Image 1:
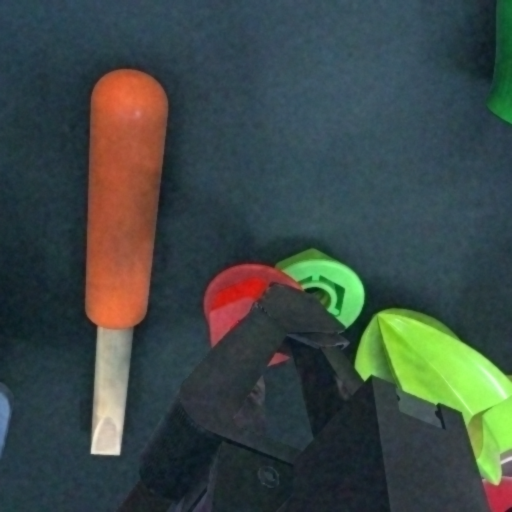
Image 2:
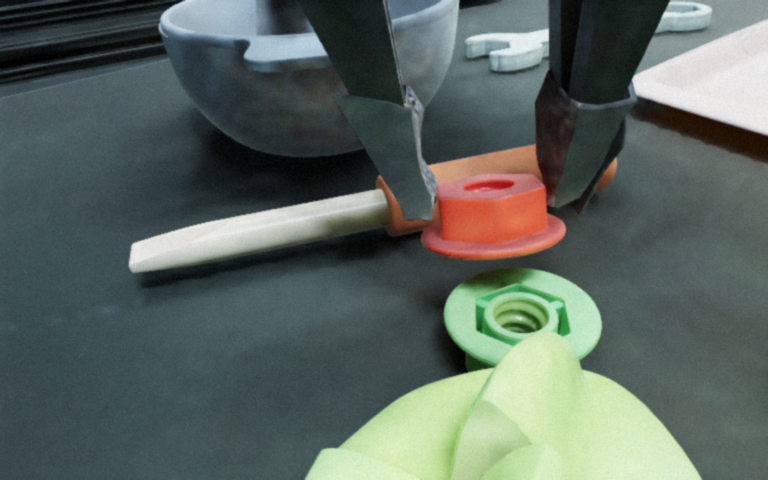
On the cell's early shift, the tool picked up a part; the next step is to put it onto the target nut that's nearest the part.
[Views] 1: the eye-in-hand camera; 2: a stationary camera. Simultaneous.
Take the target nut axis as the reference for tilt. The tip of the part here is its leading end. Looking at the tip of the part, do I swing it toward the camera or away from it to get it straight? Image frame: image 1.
Toward
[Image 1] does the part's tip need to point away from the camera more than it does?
no
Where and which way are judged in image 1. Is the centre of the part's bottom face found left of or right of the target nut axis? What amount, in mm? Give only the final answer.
Left, 17.5 mm
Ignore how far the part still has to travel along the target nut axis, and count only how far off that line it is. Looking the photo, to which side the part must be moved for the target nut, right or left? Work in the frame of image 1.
Right
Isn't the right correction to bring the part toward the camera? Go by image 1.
No
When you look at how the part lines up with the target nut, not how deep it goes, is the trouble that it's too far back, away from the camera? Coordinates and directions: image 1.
No
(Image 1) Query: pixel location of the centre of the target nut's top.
[312, 304]
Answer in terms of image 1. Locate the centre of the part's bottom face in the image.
[258, 310]
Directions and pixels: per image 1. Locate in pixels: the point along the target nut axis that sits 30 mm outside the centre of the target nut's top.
[327, 371]
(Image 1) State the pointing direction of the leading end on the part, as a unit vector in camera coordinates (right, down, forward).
[0.21, -0.50, 0.84]
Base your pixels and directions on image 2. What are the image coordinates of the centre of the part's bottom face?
[491, 237]
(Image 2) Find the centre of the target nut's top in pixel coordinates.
[520, 310]
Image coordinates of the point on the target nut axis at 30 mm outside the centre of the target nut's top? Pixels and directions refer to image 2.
[528, 193]
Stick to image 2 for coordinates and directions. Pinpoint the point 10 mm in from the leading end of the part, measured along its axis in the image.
[489, 197]
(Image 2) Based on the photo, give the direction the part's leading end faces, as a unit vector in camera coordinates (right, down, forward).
[0.12, 0.95, 0.29]
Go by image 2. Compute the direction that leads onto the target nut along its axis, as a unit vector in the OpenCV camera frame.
[0.07, 0.84, 0.54]
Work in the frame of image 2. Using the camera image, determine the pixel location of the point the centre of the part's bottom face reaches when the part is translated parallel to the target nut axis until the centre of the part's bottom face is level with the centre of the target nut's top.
[491, 263]
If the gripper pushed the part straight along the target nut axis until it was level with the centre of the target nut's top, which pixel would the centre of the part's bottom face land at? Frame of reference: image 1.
[256, 294]
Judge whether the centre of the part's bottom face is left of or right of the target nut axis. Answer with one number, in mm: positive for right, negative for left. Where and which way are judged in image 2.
-7.5
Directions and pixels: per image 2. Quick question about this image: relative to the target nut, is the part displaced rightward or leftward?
It's displaced leftward.
